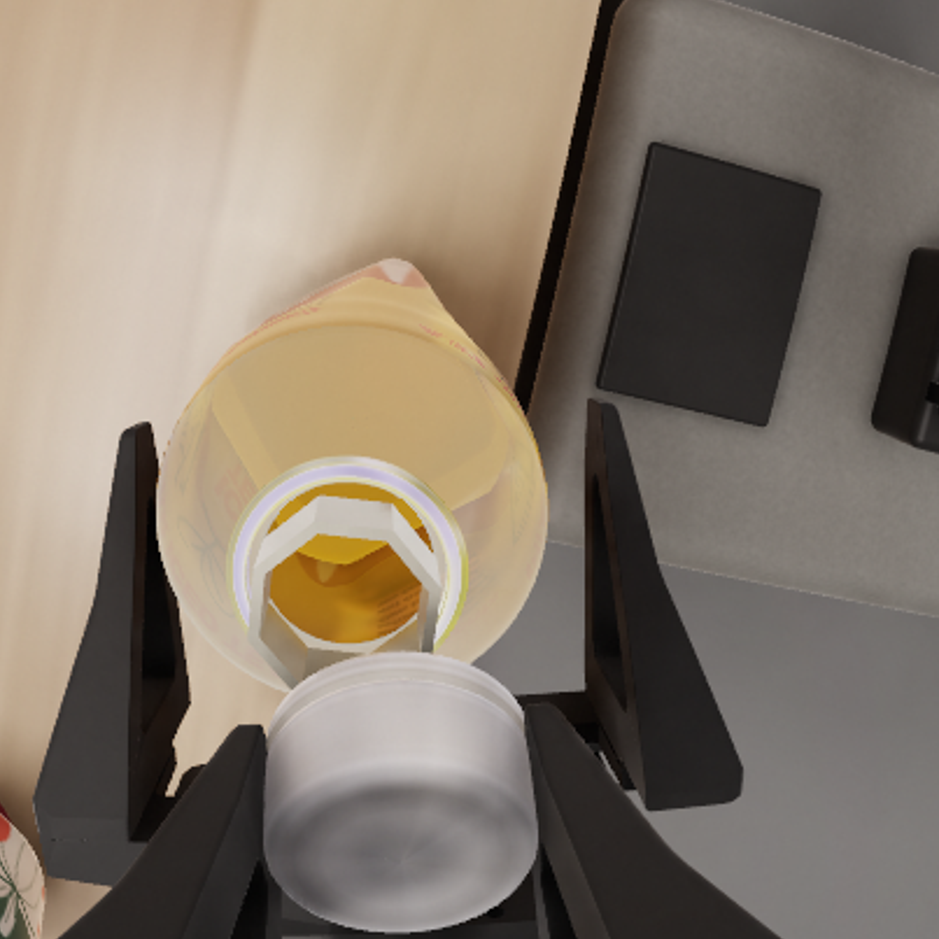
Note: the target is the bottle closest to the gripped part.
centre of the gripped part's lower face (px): (398, 751)
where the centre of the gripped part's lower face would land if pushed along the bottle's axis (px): (396, 709)

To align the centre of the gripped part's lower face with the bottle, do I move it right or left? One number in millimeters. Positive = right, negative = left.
-6.6

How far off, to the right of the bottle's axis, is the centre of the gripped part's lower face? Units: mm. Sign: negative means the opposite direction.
6.6
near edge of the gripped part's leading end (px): (402, 650)
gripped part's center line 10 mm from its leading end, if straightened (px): (399, 795)

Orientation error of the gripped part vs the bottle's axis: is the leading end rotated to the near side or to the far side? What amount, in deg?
18° to the near side

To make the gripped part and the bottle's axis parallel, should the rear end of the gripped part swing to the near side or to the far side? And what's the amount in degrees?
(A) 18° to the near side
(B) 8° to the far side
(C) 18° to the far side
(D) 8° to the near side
A
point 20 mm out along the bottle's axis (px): (337, 685)
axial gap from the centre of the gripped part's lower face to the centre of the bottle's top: 10.9 mm
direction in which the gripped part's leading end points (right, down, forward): [0.00, -0.51, 0.86]

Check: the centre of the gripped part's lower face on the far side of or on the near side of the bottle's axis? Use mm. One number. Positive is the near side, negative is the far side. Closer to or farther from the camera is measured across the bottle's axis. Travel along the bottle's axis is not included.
-12.3
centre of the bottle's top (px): (343, 615)
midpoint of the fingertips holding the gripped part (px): (397, 753)
